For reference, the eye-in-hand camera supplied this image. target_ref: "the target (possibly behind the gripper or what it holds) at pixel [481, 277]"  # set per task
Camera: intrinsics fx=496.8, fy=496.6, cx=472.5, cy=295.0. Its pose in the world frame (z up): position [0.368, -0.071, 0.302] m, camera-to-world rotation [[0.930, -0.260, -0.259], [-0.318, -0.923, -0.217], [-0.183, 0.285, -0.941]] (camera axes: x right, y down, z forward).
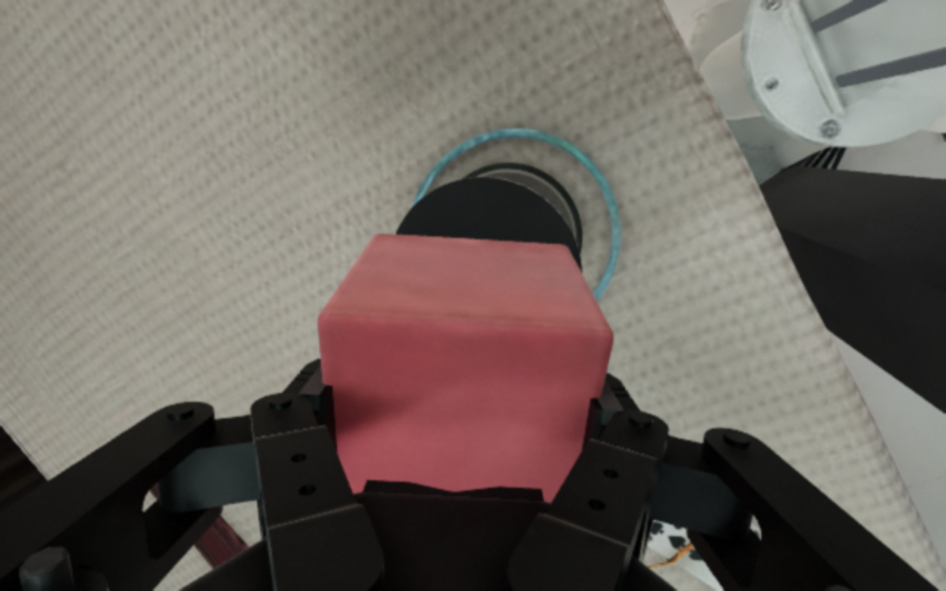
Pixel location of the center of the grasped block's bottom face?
[463, 324]
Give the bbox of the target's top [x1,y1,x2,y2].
[388, 177, 582, 368]
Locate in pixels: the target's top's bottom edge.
[481, 368]
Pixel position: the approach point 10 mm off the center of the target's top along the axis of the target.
[477, 284]
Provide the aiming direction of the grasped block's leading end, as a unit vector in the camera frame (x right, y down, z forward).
[0.01, -0.39, 0.92]
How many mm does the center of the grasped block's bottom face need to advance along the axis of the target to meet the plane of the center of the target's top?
29.1 mm
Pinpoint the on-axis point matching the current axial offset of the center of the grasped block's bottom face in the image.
[469, 297]
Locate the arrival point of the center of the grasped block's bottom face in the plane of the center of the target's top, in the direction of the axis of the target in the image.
[477, 301]
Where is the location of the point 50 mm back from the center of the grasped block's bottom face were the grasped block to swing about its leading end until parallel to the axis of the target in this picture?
[428, 383]
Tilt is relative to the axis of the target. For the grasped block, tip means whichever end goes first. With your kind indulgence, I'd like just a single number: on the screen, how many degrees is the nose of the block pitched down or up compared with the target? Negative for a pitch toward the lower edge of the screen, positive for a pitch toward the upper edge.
+6.1°
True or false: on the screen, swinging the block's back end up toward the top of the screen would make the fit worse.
False
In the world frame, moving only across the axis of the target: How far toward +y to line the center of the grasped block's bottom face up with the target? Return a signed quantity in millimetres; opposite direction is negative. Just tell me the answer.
9.6
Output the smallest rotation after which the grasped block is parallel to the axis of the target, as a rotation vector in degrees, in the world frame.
[-9, -7, 0]
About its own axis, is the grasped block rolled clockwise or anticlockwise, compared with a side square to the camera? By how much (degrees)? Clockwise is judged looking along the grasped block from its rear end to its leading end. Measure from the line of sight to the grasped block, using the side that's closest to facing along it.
Clockwise, 1.3°
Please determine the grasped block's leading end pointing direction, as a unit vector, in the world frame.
[-0.13, 0.16, -0.98]
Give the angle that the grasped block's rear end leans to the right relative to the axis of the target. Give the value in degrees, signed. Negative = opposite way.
9.8
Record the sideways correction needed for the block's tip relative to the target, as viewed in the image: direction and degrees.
Right, 9.8°
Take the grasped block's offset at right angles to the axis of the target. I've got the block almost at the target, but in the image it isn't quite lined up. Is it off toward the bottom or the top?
bottom
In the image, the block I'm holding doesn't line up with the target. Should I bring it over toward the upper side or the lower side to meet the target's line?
upper
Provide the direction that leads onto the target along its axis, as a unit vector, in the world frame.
[0.00, 0.00, -1.00]
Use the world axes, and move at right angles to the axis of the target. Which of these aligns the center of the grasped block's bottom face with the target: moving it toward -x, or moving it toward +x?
+x
